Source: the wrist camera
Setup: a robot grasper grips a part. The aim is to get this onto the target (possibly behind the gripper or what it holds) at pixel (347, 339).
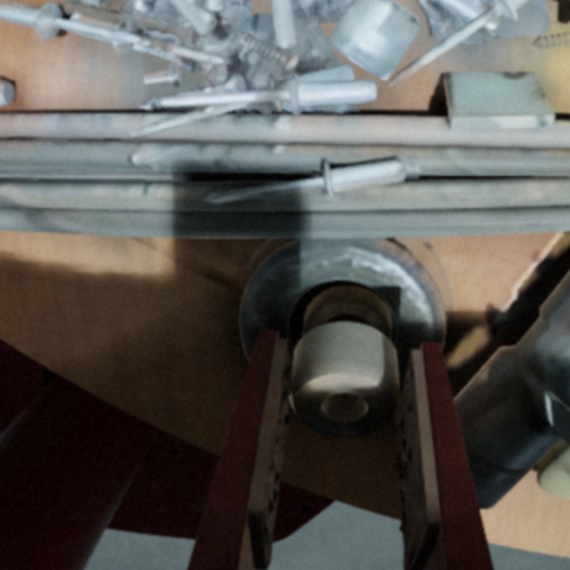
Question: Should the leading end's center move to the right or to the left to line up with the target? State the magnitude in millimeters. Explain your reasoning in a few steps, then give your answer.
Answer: Leading end at (345, 360), target at (347, 339)
Gap along the axis ≈ 15.3 mm
Pushed straight on, it lands at (346, 331)
Its miss has a component of 0.8 px to the left
Scale that way ≈ 4.12 px/mm
Offset = 0.8 / 4.12 = 0.2 mm
So: right, 0.2 mm
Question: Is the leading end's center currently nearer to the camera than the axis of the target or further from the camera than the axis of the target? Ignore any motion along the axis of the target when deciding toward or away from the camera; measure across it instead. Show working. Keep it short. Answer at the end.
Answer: Leading end at (345, 360), target at (347, 339)
Gap along the axis ≈ 15.3 mm
Pushed straight on, it lands at (346, 331)
Its miss has a component of 8.4 px nearer to the camera
Scale that way ≈ 3.67 px/mm
Offset = 8.4 / 3.67 = 2.3 mm
So: nearer
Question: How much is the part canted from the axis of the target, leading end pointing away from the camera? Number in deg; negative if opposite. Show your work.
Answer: If it were straight, the part would be seen about 28° from end-on
It's seen about 44° from end-on
Its back end leans 44 - 28 = 16° further from the camera, so its leading end points nearer to the camera
So: -16
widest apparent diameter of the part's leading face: 104 px
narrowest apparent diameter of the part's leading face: 73 px
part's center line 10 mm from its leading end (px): (344, 393)
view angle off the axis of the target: 25°
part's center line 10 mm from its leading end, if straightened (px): (344, 382)
